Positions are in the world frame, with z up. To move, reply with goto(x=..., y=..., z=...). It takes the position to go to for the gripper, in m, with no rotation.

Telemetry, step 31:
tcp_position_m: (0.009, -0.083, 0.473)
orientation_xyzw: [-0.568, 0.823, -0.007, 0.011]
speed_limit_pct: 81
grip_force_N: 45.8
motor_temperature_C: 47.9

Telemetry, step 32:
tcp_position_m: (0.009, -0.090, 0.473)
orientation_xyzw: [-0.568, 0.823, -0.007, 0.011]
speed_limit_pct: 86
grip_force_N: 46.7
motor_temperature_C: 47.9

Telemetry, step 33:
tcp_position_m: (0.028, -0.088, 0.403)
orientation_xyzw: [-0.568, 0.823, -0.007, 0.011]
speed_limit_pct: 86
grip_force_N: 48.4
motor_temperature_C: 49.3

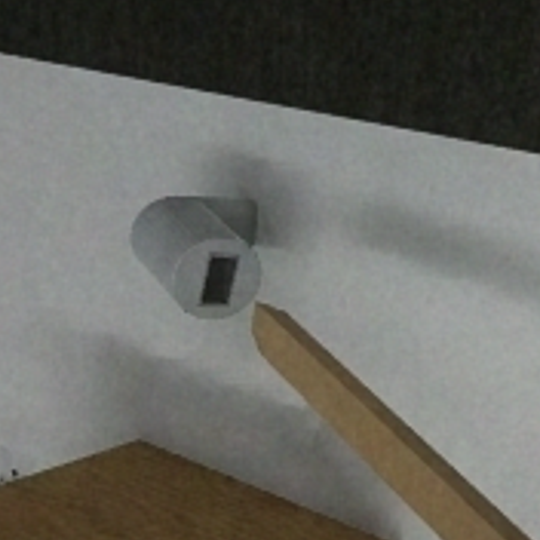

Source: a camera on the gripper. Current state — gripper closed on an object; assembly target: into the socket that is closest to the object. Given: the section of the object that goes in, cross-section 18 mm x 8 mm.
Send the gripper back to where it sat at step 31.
goto(x=0.009, y=-0.083, z=0.473)
